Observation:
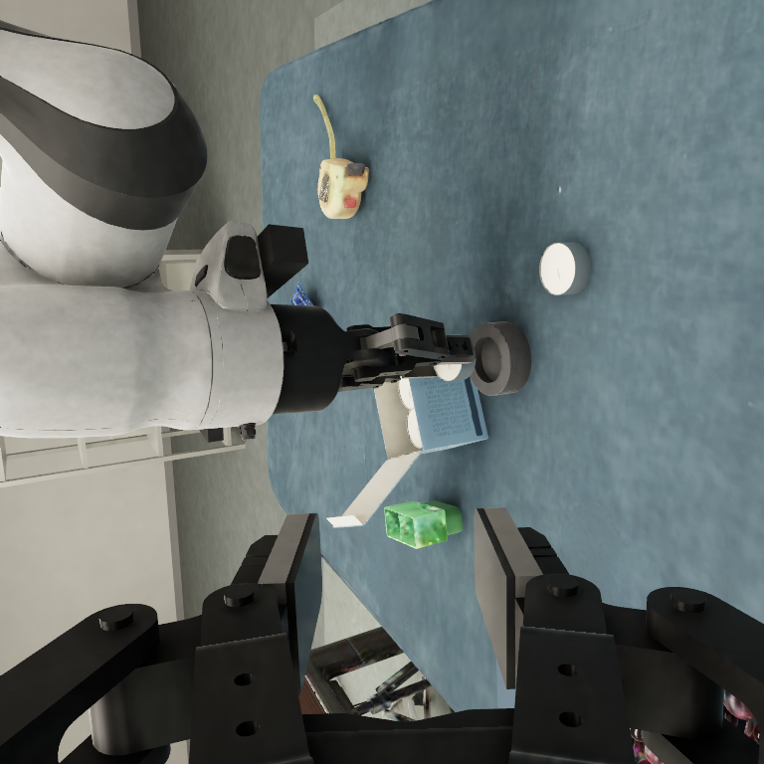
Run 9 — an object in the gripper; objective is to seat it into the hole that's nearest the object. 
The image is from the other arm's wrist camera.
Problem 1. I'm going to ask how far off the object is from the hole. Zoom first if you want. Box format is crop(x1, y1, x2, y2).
crop(430, 300, 530, 400)
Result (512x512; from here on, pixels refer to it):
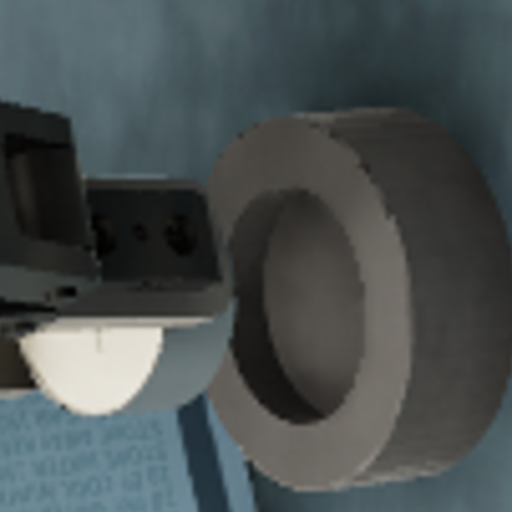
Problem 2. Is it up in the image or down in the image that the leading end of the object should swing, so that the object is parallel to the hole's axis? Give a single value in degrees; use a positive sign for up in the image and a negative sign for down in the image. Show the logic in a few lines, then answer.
Leading end at (156, 292)
10 mm back along its center line: (109, 295)
If it were straight, that would be at (104, 297)
The difference has a component of 2.0 px up in the image
At about 6.28 px/mm, that's 2.0 / 6.28 = 0.3 mm
Its back end leans asin(0.3 / 10) = 2° that way, so its leading end points down in the image
Final answer: +2
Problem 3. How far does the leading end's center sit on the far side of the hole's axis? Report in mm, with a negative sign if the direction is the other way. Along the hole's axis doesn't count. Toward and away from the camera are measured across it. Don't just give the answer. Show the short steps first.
Leading end at (156, 292), hole at (291, 305)
Gap along the axis ≈ 27.7 mm
Pushed straight in, it lands at (294, 276)
Its miss has a component of 6.2 px towards the camera
Scale that way ≈ 3.6 px/mm
Offset = 6.2 / 3.6 = 1.7 mm
Final answer: -1.7
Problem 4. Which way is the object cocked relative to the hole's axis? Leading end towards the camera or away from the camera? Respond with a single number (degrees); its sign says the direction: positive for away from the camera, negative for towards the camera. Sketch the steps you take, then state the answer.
If it were straight, the object would be seen about 56° from end-on
It's seen about 48° from end-on
Its back end leans 56 - 48 = 8° towards the camera, so its leading end points away from the camera
Final answer: +8
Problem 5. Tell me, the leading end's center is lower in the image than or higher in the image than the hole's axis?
Higher
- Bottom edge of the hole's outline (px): (305, 425)
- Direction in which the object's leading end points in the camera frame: [0.81, -0.07, 0.58]
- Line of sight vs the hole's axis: 54 degrees
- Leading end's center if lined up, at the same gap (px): (153, 321)
